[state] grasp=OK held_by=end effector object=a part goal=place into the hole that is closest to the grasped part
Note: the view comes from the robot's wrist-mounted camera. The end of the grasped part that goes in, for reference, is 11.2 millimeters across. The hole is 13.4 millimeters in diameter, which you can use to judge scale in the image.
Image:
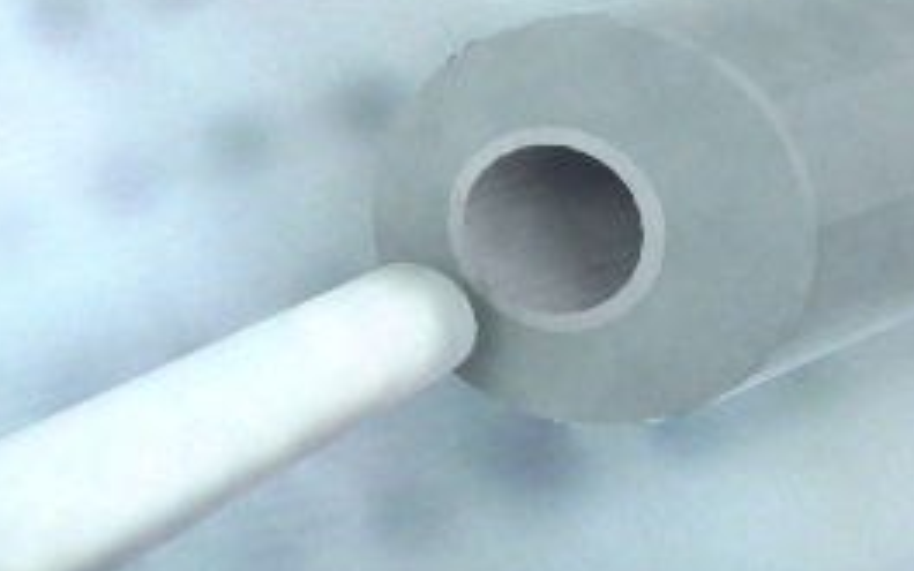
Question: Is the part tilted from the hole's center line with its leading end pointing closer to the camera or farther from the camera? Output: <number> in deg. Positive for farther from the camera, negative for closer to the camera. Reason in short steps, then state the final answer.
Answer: If it were straight, the part would be seen about 42° from end-on
It's seen about 42° from end-on
Its back end leans 42 - 42 = 0°
So: 0
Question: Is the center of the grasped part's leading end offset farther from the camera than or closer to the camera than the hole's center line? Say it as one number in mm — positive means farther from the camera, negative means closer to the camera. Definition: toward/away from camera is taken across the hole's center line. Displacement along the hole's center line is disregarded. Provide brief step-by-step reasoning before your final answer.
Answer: Leading end at [425, 312], hole at [545, 230]
Gap along the axis ≈ 4.1 mm
Pushed straight in, it lands at [460, 300]
Its miss has a component of 105.6 px farther from the camera
Scale that way ≈ 11.52 px/mm
Offset = 105.6 / 11.52 = 9.2 mm
So: +9.2
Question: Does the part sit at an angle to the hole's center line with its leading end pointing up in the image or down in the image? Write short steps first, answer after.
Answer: Leading end at [425, 312]
30 mm back along its center line: [155, 457]
If it were straight, that would be at [131, 413]
The difference has a component of 49.5 px down in the image
At about 13.66 px/mm, that's 49.5 / 13.66 = 3.6 mm
Its back end leans asin(3.6 / 30) = 7° that way, so its leading end points up in the image
So: up
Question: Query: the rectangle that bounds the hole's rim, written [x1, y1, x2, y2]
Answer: [462, 143, 644, 314]
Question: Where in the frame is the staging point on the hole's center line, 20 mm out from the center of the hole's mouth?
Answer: [347, 294]
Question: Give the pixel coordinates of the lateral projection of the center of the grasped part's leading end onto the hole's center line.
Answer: [507, 243]
